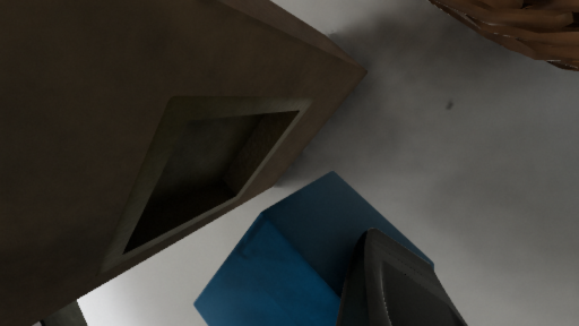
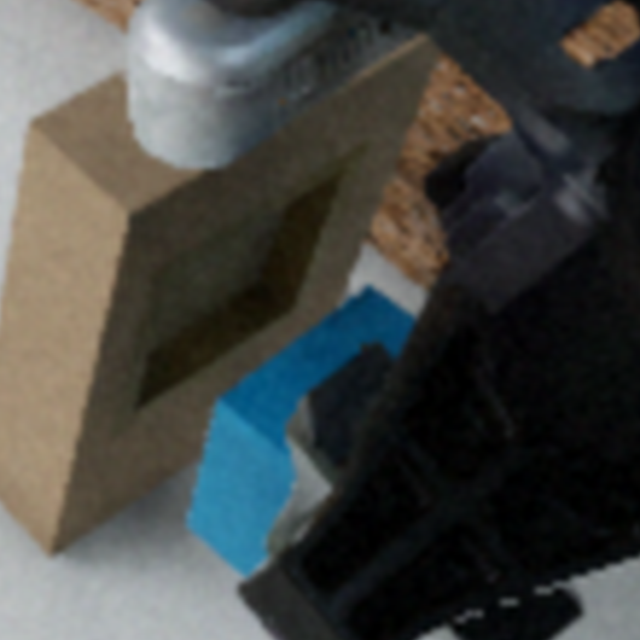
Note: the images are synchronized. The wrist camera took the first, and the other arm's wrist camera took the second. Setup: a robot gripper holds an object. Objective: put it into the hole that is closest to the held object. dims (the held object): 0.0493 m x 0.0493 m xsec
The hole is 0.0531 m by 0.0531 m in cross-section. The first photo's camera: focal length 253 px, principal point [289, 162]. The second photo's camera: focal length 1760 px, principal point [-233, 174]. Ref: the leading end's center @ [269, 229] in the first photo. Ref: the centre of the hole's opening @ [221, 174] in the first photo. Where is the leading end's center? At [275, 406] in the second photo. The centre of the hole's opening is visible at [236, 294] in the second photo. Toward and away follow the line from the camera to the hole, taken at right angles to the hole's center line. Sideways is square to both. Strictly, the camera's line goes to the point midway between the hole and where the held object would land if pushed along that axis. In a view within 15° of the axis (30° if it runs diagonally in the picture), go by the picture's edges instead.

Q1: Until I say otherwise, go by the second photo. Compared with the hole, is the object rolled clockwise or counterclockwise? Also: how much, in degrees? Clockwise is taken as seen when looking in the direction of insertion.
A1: 0 deg
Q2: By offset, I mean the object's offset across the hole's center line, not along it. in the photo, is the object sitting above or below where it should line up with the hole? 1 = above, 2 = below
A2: 2
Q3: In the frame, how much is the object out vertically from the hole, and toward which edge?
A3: 13 mm, toward the bottom edge
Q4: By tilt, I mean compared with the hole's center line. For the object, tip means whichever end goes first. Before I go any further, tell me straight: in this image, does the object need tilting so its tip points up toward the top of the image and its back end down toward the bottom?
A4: Yes
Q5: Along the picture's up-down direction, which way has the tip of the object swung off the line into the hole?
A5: Downward
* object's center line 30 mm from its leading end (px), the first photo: [329, 295]
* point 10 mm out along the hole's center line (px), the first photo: [240, 195]
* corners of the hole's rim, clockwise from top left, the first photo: [186, 120], [300, 110], [236, 196], [121, 255]
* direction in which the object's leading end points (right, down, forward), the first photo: [-0.69, -0.67, 0.26]
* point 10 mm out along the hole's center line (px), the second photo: [267, 322]
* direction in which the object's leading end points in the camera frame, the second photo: [-0.62, -0.56, 0.56]
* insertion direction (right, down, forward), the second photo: [-0.57, -0.62, 0.54]
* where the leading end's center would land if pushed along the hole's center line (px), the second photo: [200, 335]
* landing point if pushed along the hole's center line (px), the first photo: [227, 183]
